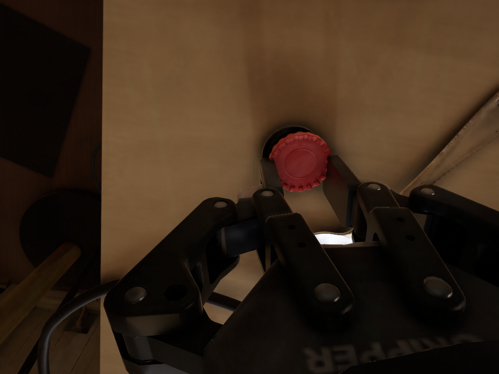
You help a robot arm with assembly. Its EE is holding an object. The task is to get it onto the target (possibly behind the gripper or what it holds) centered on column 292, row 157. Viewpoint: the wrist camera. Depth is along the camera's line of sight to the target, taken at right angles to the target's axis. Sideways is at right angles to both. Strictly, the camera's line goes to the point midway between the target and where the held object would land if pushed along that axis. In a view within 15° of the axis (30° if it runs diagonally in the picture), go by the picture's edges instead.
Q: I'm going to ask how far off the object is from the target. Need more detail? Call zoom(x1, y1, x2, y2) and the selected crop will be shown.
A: zoom(210, 110, 340, 240)
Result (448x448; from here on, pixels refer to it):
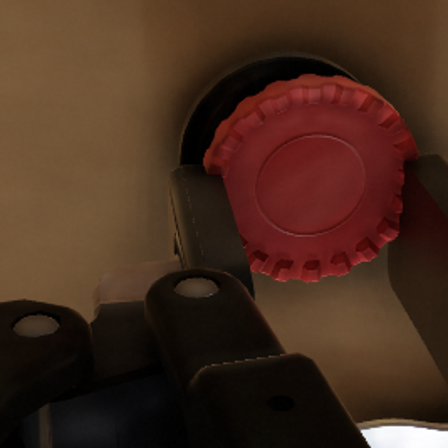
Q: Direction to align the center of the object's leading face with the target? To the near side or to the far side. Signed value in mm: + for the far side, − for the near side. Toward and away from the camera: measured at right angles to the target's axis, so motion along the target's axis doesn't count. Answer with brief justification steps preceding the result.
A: Leading end at (305, 174), target at (284, 161)
Gap along the axis ≈ 3.3 mm
Pushed straight on, it lands at (302, 167)
Its miss has a component of 12.8 px to the far side
Scale that way ≈ 6.24 px/mm
Offset = 12.8 / 6.24 = 2.1 mm
Answer: -2.1
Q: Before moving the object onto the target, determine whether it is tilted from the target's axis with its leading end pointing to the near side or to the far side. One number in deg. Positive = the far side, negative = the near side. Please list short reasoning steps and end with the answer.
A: Leading end at (305, 174)
10 mm back along its center line: (320, 203)
If it were straight, that would be at (315, 194)
The difference has a component of 10.4 px to the far side
At about 6.62 px/mm, that's 10.4 / 6.62 = 1.6 mm
Its rear end leans asin(1.6 / 10) = 9° that way, so its leading end points to the near side
Answer: -9
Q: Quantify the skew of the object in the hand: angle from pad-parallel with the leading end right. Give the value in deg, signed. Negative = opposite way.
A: -1
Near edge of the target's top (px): (241, 67)
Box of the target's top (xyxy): [180, 56, 389, 260]
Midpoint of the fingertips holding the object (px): (303, 216)
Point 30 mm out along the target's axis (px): (314, 228)
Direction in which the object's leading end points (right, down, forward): [-0.08, -0.49, 0.87]
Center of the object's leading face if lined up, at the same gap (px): (287, 168)
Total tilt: 9°
